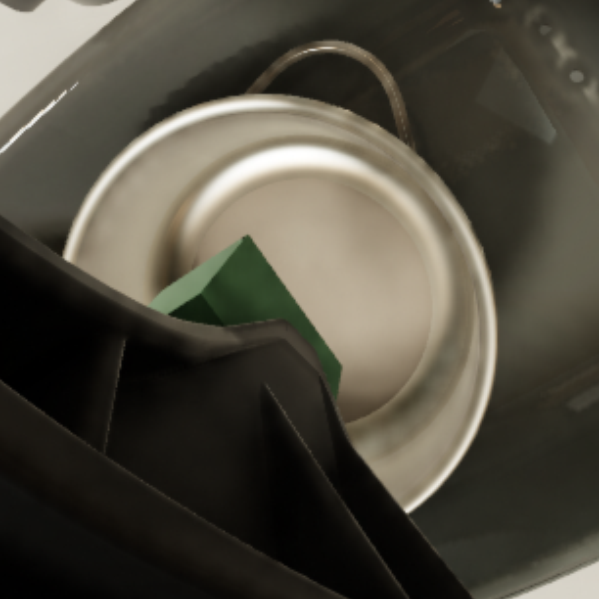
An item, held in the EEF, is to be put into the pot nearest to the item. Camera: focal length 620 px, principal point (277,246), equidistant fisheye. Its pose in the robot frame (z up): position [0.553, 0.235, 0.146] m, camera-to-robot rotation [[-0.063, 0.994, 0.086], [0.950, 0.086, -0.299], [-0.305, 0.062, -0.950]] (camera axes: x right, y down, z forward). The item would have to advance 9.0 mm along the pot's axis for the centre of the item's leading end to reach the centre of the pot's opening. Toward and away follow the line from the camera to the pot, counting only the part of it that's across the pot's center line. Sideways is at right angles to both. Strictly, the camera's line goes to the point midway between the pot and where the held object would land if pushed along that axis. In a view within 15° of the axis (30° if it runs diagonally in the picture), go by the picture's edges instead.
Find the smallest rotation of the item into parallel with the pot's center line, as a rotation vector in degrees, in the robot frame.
[8, -12, 0]
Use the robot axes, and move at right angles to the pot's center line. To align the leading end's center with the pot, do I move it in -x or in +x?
+x
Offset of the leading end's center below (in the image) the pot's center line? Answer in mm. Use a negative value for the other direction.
-1.9
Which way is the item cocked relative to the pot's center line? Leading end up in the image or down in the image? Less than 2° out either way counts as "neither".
Up
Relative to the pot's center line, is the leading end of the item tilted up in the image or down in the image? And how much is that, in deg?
15° up
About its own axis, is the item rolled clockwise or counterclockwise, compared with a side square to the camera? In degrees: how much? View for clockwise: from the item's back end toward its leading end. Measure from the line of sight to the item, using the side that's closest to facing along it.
29° clockwise
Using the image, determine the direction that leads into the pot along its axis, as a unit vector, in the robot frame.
[0.00, 0.00, -1.00]
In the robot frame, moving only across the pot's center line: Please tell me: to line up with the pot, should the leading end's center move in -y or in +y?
-y
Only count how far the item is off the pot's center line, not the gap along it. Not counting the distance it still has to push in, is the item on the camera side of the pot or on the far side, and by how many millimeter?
On the camera side, 5.4 mm.
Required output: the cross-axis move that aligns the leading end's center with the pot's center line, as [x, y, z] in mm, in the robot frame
[4.7, -3.4, 0.0]
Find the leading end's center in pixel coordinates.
(251,328)
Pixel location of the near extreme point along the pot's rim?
(455,220)
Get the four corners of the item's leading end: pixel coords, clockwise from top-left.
(161,290), (248,233), (342,366), (254,412)
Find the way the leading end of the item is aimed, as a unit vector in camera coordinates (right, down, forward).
[0.17, -0.29, 0.94]
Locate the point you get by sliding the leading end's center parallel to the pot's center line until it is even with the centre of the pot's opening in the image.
(264,322)
